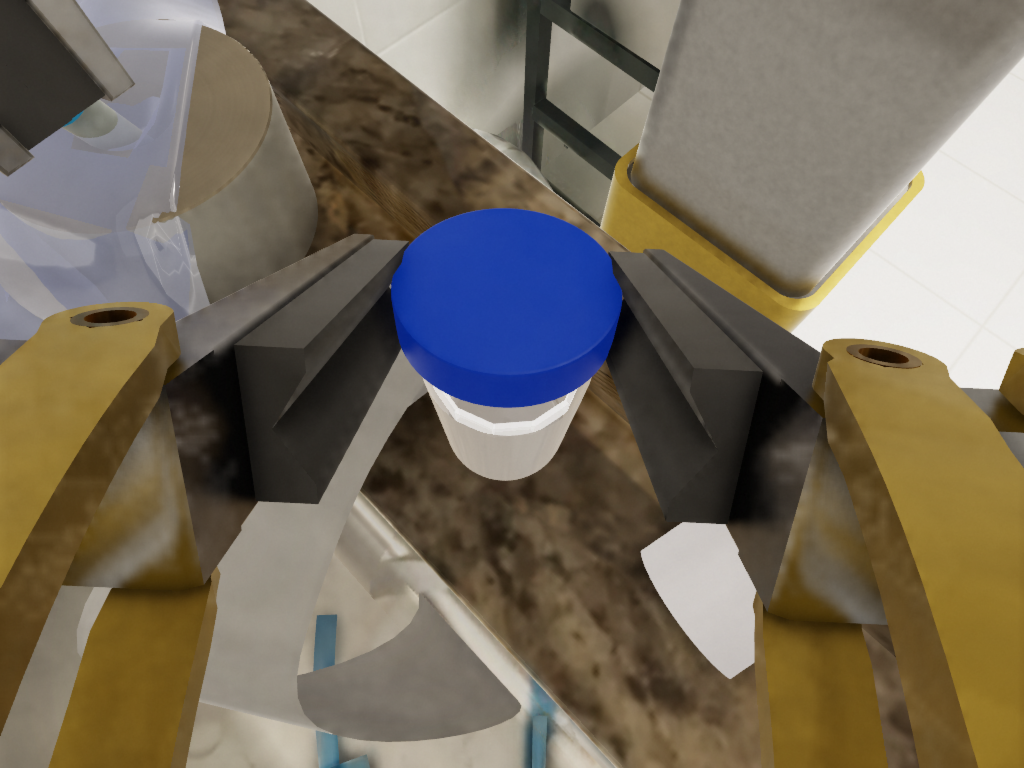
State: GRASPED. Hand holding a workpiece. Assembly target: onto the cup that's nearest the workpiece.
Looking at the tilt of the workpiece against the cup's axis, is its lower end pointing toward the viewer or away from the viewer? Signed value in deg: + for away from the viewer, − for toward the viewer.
-12
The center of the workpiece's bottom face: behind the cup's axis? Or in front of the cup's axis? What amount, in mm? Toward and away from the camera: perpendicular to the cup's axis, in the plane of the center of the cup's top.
3 mm in front
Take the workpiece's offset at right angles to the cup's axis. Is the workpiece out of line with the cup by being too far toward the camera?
Yes
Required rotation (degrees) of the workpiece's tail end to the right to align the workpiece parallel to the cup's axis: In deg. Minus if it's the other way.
-1
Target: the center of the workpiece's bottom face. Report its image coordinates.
(506, 316)
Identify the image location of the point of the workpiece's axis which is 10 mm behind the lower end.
(507, 282)
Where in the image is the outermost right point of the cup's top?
(585, 357)
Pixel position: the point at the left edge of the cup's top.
(428, 353)
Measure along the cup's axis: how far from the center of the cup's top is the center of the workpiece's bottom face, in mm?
26 mm
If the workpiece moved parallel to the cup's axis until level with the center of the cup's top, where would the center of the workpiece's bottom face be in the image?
(504, 367)
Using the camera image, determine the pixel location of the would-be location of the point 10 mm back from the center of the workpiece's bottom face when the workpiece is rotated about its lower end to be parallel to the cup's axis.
(506, 291)
